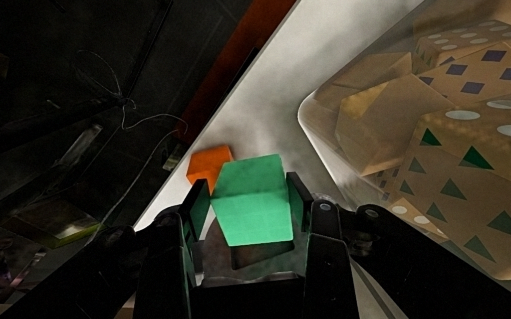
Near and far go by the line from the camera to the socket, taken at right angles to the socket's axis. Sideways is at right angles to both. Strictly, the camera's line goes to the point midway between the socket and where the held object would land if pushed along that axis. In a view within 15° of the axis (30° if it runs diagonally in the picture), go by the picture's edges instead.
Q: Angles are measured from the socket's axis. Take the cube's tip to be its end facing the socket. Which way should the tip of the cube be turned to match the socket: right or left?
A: Right

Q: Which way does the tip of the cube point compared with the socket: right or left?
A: Left

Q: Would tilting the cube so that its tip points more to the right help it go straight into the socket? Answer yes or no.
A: yes

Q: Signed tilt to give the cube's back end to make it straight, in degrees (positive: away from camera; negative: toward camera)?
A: -4°

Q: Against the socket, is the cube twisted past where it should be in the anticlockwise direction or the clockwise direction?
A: clockwise

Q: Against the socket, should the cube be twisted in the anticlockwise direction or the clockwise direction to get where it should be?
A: anticlockwise

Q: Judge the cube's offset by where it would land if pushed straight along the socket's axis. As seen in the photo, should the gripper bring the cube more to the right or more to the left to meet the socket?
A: It should bring it more to the left.

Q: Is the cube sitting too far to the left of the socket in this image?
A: No
